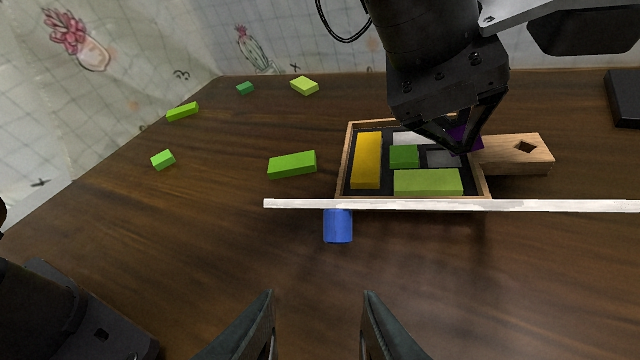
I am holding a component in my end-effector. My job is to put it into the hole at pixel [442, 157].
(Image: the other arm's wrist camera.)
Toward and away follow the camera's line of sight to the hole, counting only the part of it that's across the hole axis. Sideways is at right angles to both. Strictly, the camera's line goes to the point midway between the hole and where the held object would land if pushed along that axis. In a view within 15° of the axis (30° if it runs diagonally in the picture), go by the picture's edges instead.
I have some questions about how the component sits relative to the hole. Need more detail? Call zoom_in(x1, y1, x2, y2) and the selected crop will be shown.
zoom_in(390, 100, 510, 220)
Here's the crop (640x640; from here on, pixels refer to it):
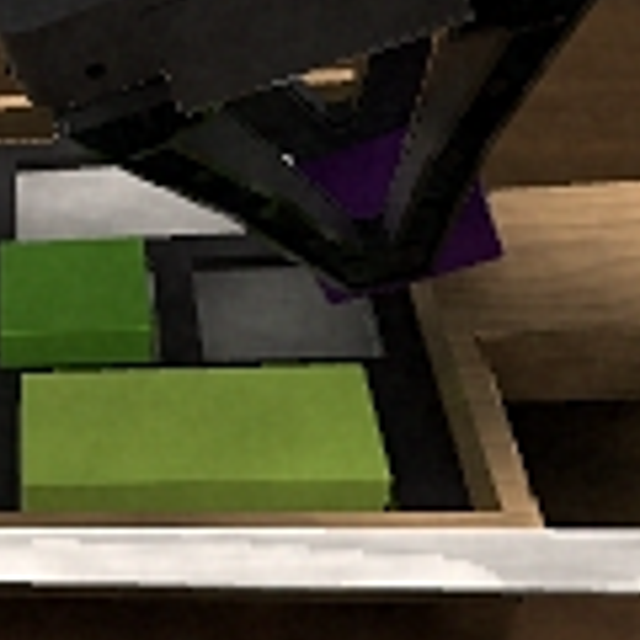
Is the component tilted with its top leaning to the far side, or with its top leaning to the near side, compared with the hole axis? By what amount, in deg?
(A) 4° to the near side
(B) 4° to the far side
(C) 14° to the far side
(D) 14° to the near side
D
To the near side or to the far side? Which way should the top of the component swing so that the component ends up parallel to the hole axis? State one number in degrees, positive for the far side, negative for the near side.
14
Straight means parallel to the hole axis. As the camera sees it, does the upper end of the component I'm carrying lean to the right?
No
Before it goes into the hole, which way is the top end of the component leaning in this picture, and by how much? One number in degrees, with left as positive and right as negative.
21°
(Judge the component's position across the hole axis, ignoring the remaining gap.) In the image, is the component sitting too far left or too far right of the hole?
Right
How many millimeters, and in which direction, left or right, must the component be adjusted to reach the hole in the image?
16.8 mm, left
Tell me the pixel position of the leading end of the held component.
(400, 226)
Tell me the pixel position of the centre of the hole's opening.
(282, 304)
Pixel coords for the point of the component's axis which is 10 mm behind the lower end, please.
(385, 191)
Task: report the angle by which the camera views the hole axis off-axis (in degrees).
49
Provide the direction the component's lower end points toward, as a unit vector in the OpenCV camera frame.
[0.60, 0.53, 0.60]
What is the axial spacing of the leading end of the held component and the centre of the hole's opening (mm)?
15.8
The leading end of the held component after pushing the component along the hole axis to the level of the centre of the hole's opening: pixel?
(386, 295)
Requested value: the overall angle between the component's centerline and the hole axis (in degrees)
25
